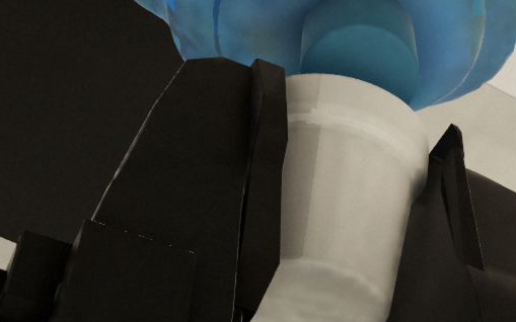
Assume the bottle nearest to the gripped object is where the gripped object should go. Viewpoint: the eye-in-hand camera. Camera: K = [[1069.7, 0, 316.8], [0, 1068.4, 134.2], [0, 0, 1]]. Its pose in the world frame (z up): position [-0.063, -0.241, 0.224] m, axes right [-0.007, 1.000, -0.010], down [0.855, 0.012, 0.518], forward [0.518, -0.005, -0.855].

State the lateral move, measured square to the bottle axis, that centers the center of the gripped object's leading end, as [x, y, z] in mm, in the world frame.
[-4.2, 3.8, 0.0]
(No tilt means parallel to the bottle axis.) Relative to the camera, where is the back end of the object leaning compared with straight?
Away from the camera
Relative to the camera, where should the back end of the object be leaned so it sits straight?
Toward the camera
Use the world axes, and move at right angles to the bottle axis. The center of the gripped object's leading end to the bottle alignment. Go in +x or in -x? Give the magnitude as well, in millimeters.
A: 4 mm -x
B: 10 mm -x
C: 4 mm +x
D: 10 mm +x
A
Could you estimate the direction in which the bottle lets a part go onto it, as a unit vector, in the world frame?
[0.00, 0.00, -1.00]
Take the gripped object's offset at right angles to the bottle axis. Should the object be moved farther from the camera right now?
No
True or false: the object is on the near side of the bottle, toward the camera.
False
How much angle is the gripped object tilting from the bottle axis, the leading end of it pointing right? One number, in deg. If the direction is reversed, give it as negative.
7
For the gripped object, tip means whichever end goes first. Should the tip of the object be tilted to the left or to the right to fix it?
The tip should be tilted to the left.
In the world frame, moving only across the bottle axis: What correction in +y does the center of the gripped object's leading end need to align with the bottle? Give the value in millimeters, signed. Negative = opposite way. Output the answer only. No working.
4
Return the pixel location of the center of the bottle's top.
(359, 79)
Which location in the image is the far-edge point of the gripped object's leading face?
(335, 196)
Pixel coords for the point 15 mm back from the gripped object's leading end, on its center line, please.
(314, 239)
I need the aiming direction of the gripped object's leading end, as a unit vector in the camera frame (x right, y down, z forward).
[0.12, -0.78, 0.62]
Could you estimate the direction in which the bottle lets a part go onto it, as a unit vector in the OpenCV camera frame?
[0.01, -0.52, 0.86]
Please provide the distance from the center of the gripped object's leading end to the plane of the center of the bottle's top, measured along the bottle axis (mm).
8
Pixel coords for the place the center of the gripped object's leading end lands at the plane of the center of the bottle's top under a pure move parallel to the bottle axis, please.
(328, 107)
